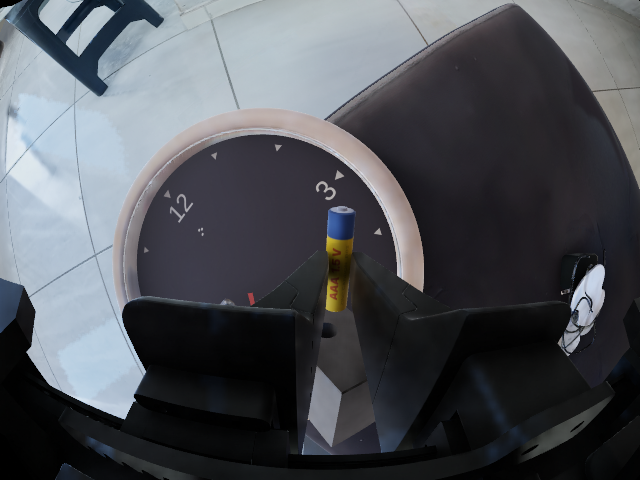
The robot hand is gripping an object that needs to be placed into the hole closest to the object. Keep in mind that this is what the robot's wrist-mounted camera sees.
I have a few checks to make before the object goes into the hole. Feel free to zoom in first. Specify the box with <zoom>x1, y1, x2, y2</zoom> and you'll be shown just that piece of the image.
<zoom>250, 210, 410, 370</zoom>
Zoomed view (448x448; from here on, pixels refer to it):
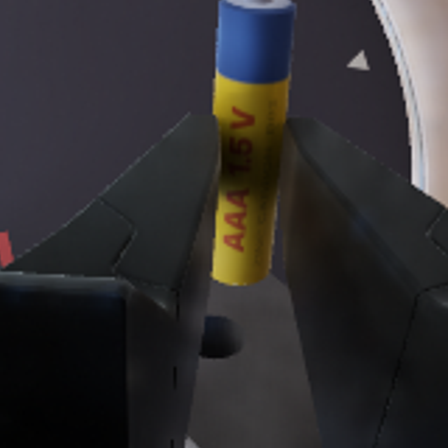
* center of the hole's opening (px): x=212, y=336
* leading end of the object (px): x=237, y=269
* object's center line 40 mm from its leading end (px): x=256, y=23
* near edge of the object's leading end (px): x=235, y=288
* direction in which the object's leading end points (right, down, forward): [-0.04, 0.93, 0.37]
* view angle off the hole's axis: 50 degrees
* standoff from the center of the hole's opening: 11 mm
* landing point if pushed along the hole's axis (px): x=231, y=324
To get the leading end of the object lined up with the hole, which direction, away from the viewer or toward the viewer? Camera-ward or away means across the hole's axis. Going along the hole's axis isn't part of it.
toward
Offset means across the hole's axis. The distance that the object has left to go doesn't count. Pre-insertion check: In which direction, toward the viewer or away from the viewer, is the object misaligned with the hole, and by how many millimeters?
Away from the viewer, 3 mm
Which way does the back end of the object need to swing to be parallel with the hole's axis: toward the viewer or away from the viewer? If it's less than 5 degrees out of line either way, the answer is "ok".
ok
